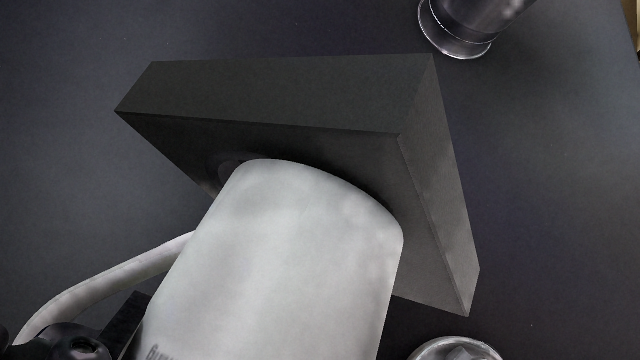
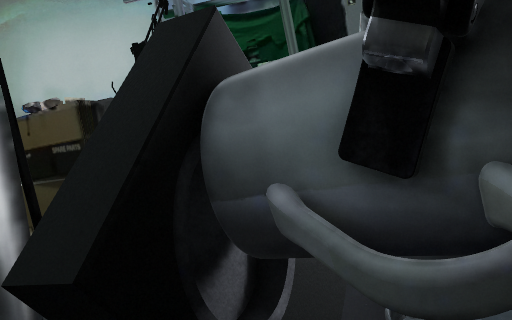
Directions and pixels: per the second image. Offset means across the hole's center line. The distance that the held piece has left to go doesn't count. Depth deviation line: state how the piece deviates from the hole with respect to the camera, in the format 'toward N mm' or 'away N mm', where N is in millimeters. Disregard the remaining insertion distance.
away 4.3 mm
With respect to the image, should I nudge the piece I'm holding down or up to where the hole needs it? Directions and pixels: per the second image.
down
